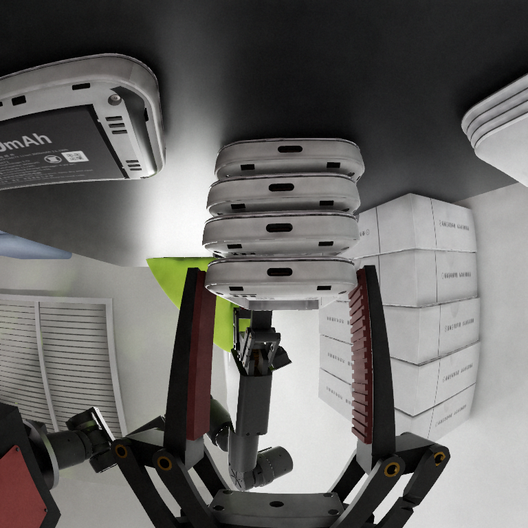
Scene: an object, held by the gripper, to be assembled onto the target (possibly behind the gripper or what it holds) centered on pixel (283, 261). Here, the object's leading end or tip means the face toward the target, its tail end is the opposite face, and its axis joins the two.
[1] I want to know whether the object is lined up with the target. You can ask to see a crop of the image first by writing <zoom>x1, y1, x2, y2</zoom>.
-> <zoom>140, 150, 390, 400</zoom>
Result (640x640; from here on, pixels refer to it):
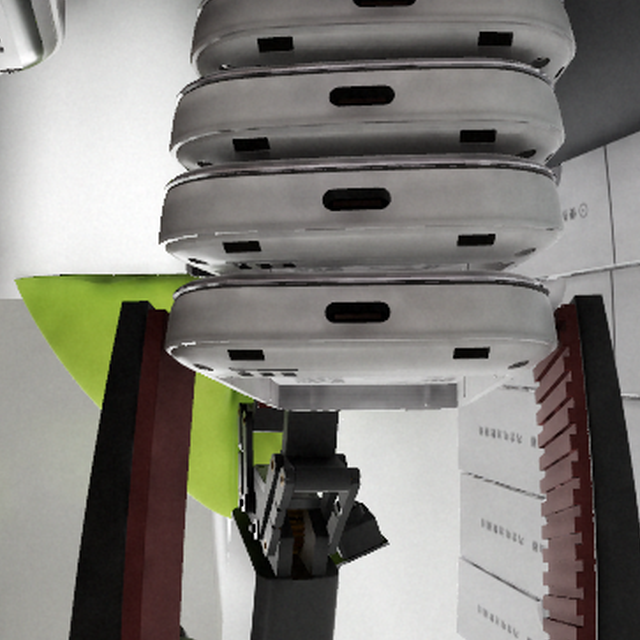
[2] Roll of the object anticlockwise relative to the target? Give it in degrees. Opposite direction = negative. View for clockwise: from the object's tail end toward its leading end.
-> 0
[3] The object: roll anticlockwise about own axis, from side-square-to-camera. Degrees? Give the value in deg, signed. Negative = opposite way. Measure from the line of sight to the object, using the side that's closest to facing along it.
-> 1
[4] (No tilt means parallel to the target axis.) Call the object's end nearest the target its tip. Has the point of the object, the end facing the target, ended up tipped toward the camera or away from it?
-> Away from it
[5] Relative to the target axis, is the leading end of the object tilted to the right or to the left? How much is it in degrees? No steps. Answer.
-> Right, 1 degree
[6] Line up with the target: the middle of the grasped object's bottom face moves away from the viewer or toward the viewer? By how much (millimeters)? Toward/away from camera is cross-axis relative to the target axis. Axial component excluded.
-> Hard to tell from this view: somewhere between 22.0 mm toward and 3.0 mm toward. A closer look or another angle would help.
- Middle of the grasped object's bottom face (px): (365, 330)
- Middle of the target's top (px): (367, 284)
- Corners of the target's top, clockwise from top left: (160, 259), (563, 247), (469, 296), (273, 301)
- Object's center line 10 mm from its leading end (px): (365, 375)
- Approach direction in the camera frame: [-0.02, -1.00, 0.08]
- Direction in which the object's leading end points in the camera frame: [0.01, -0.97, 0.24]
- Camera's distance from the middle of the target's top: 14.4 cm
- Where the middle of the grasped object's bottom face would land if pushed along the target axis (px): (364, 286)
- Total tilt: 10 degrees
